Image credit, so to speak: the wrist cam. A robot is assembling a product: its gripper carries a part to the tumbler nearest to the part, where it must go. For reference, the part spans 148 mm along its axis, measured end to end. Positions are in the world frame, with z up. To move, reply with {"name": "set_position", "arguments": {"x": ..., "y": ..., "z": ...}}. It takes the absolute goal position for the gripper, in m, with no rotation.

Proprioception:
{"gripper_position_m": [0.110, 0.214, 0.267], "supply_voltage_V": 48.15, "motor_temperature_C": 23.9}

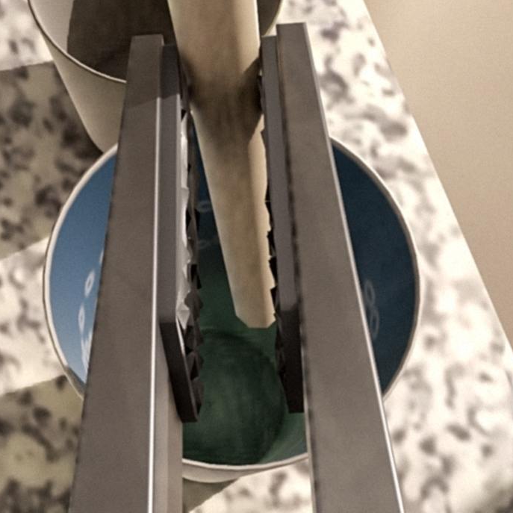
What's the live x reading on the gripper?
0.110 m

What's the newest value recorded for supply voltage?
48.15 V
